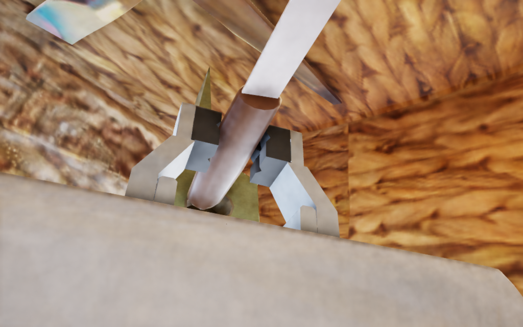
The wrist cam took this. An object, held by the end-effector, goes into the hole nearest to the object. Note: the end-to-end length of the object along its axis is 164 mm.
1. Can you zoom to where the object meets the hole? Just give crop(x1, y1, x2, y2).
crop(120, 120, 250, 250)
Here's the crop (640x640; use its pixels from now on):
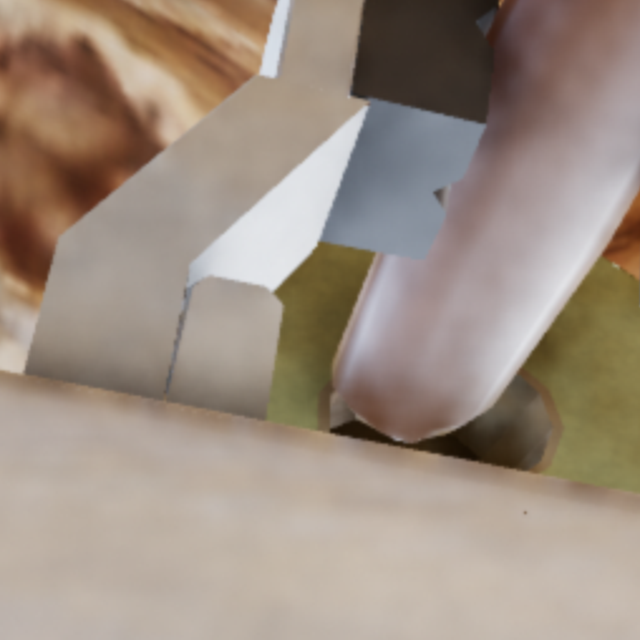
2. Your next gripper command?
Swing the object's back end 4° toward the bottom of the picture, pivoting on its leading end. Move the object 4.7 mm to the right. Then slide it straight in.
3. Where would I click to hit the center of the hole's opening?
(443, 420)
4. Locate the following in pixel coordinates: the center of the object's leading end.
(408, 394)
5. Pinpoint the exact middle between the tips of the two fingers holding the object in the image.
(582, 25)
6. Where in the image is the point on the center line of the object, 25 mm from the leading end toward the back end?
(470, 286)
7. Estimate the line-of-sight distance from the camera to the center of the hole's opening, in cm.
21.3 cm
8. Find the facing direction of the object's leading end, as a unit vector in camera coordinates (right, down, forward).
[-0.33, 0.46, 0.82]
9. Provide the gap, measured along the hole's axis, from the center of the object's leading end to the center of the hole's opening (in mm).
4.7
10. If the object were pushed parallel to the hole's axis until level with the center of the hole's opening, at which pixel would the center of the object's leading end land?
(398, 409)
